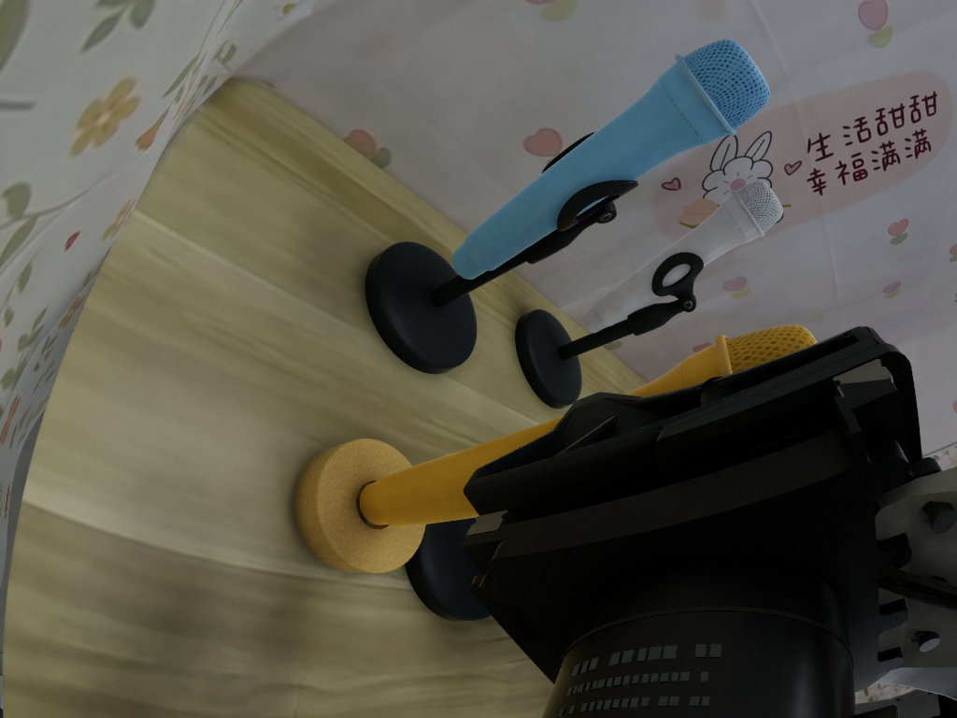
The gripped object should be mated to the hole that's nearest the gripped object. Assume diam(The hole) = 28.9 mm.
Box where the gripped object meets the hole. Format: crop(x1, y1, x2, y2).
crop(290, 410, 490, 610)
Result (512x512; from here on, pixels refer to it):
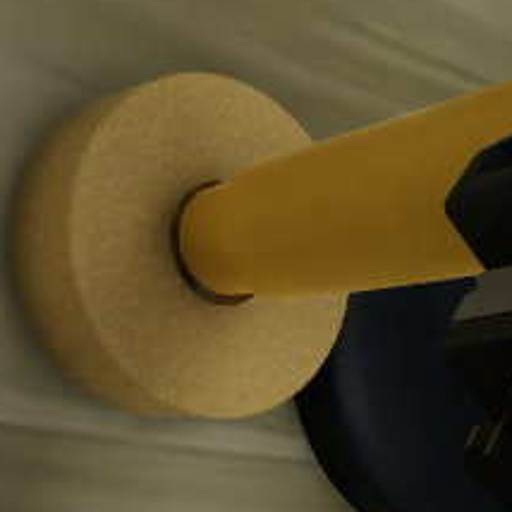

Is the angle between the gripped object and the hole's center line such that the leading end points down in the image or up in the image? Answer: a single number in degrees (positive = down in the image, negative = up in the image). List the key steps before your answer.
Leading end at x=221, y=241
50 mm back along its center line: x=375, y=208
If it were straight, that would be at x=375, y=212
The difference has a component of 3.7 px up in the image
At about 5.1 px/mm, that's 3.7 / 5.1 = 0.7 mm
Its back end leans asin(0.7 / 50) = 1° that way, so its leading end points down in the image
Answer: +1

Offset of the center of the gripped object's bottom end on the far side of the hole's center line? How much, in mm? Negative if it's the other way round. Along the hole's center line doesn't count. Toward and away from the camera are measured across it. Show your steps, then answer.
Leading end at x=221, y=241, hole at x=222, y=243
Gap along the axis ≈ 1.9 mm
Pushed straight in, it lands at x=216, y=241
Its miss has a component of 5.7 px towards the camera
Scale that way ≈ 3.49 px/mm
Offset = 5.7 / 3.49 = 1.6 mm
Answer: -1.6

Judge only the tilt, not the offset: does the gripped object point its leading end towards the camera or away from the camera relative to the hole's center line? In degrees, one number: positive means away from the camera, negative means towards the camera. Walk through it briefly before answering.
Leading end at x=221, y=241
50 mm back along its center line: x=375, y=208
If it were straight, that would be at x=375, y=212
The difference has a component of 1.2 px away from the camera
At about 3.63 px/mm, that's 1.2 / 3.63 = 0.3 mm
Its back end leans asin(0.3 / 50) = 0° that way
Answer: 0

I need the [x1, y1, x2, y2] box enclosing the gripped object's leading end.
[177, 187, 263, 294]

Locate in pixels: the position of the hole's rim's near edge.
x=171, y=251

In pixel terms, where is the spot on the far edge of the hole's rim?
x=270, y=234

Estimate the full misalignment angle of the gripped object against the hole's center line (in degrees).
1
